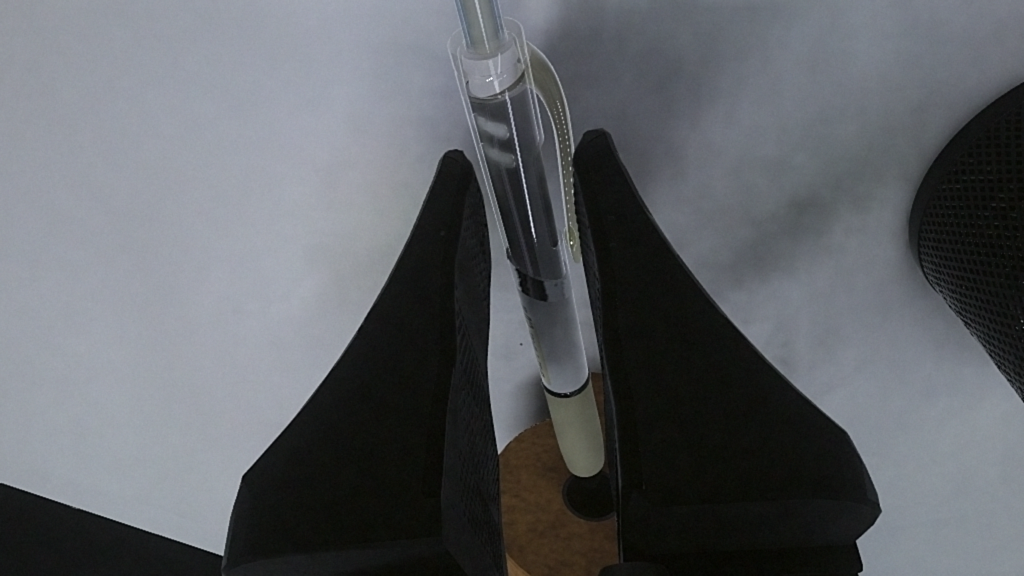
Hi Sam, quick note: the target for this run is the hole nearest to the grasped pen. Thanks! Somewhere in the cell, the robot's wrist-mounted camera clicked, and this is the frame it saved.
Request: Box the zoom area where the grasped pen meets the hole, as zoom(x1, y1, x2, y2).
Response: zoom(520, 380, 690, 550)
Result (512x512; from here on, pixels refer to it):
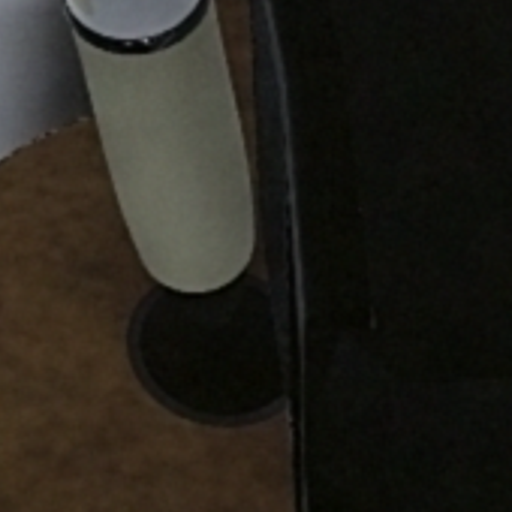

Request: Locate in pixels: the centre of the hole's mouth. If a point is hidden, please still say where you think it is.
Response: (220, 344)

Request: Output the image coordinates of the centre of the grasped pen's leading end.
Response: (213, 313)

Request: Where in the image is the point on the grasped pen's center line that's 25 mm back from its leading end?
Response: (182, 181)

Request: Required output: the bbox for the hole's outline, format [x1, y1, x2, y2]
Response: [139, 278, 301, 415]

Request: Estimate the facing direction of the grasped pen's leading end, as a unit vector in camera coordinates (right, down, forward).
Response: [0.19, 0.67, 0.71]

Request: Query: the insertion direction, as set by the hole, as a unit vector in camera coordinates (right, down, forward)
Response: [0.02, 0.79, 0.61]

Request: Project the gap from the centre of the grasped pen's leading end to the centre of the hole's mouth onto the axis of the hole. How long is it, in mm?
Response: 1.1 mm

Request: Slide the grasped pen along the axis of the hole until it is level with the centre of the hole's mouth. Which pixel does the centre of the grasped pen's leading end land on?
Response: (213, 320)

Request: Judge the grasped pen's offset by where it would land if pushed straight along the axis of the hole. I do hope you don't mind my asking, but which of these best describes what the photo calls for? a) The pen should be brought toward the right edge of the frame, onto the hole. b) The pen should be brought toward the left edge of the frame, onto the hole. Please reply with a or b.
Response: a

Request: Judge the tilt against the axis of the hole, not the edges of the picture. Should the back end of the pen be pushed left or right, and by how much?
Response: Right, 9°

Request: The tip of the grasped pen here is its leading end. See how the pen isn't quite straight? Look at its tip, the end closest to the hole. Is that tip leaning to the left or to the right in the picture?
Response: Right

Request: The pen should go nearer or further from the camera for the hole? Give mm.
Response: Nearer, 2.7 mm.

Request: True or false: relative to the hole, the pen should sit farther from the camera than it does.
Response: False

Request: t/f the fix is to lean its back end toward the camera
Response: false
